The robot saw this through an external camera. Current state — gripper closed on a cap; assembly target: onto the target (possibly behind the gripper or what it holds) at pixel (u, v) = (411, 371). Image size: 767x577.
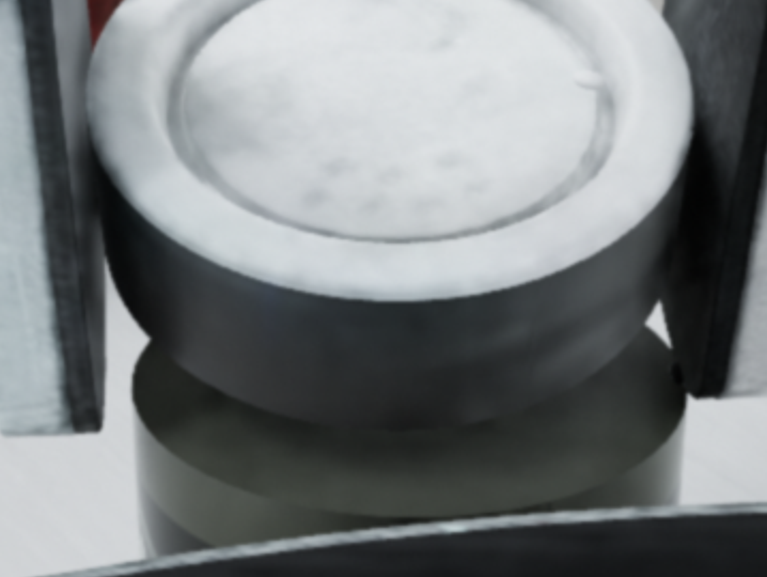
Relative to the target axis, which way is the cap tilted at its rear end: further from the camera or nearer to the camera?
nearer
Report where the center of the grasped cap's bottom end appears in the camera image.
(391, 211)
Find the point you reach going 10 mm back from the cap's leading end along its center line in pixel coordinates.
(394, 104)
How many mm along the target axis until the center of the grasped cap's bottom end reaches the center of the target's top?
12.4 mm
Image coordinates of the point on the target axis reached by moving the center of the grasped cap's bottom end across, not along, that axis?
(415, 215)
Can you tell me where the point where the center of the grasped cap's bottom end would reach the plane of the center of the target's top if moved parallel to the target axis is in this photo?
(388, 366)
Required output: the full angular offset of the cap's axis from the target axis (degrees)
21°
